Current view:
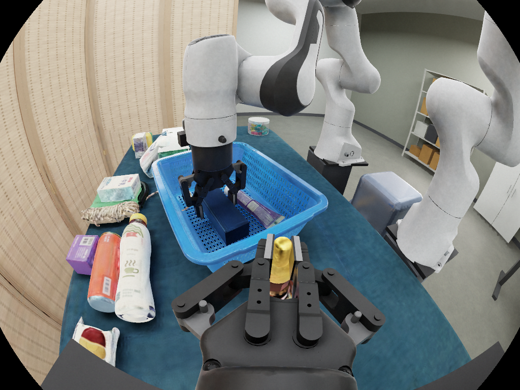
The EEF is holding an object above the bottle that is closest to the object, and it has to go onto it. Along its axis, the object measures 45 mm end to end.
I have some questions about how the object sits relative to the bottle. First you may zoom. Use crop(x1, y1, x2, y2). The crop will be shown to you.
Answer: crop(210, 230, 310, 330)
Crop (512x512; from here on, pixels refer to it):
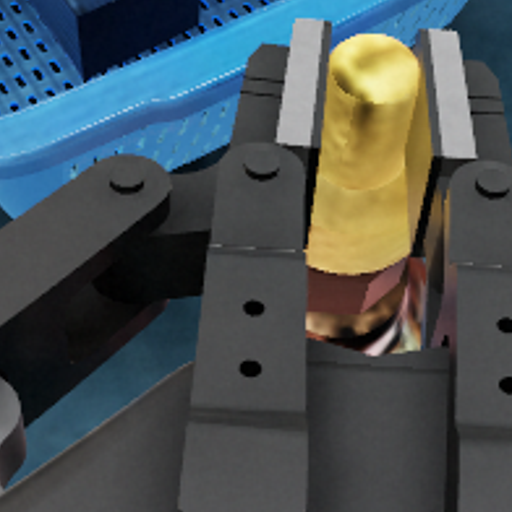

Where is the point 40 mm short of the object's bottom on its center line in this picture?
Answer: (371, 84)

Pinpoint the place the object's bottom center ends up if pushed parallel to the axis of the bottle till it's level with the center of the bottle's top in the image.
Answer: (344, 206)

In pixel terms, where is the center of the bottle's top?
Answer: (341, 222)

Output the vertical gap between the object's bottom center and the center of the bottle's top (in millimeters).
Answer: 2.3 mm

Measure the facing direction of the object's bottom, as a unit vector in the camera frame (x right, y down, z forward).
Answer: [-0.04, 0.78, 0.62]

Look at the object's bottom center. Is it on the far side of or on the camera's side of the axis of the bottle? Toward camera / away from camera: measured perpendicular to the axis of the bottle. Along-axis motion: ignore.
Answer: Far side

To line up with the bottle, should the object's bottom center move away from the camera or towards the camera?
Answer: Towards

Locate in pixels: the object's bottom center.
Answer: (345, 200)

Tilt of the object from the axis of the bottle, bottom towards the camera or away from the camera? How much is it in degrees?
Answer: Away, 3°

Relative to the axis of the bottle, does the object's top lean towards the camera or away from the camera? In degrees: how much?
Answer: Towards, 3°

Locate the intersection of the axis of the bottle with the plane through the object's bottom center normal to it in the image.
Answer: (342, 216)

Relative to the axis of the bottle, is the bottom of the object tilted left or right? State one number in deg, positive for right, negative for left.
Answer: 0

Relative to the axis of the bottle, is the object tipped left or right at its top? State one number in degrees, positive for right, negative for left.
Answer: 0
